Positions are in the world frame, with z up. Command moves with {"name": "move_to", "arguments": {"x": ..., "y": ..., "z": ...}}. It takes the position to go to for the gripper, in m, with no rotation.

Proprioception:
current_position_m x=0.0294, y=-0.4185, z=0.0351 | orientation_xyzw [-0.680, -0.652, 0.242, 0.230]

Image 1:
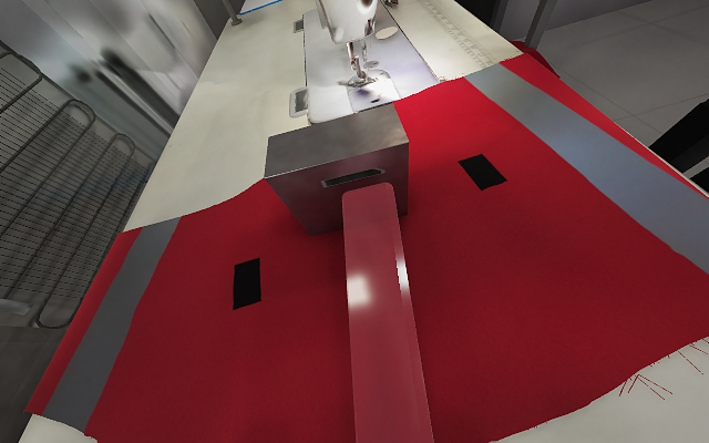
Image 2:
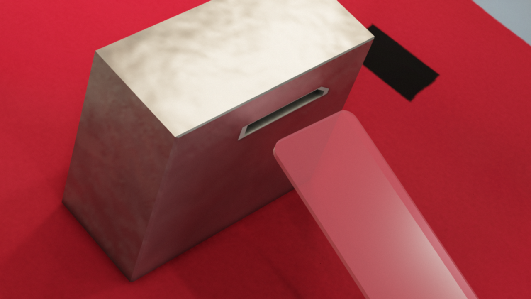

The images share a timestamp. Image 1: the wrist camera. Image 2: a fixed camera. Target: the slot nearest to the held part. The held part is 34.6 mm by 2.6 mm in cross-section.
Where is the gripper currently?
x=0.0294, y=-0.4185, z=0.0351
